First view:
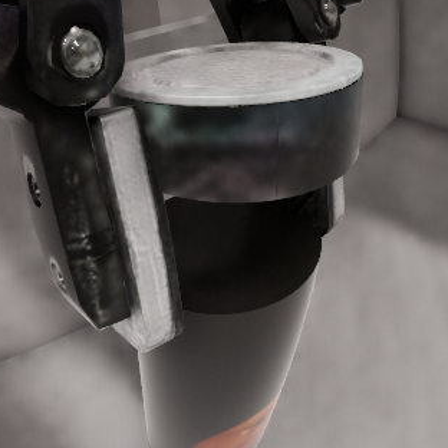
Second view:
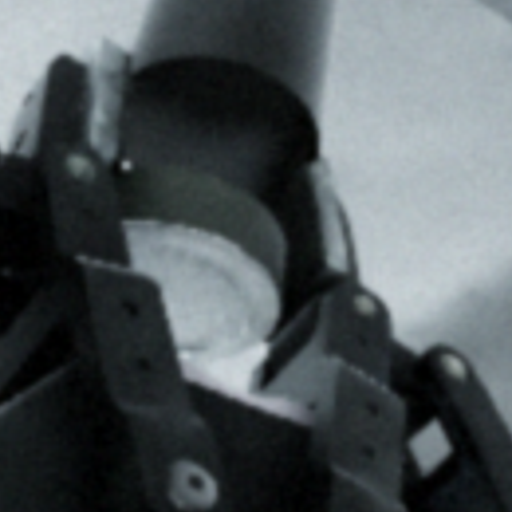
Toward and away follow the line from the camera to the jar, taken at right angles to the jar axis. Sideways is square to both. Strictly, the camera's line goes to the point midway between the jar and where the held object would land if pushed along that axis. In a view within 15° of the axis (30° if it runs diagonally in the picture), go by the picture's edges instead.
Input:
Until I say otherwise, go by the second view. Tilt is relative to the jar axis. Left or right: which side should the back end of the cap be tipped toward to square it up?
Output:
Left
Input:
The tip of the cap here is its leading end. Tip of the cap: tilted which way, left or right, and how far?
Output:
3.8° to the left
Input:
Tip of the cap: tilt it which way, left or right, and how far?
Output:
3.8° to the right
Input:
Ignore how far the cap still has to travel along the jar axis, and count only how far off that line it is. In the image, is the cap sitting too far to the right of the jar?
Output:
No
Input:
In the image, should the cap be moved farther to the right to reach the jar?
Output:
Yes
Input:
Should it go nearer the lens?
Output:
Yes
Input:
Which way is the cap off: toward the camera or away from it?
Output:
Away from the camera, 3.9 mm.
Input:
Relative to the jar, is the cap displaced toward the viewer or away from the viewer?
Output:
Away from the viewer
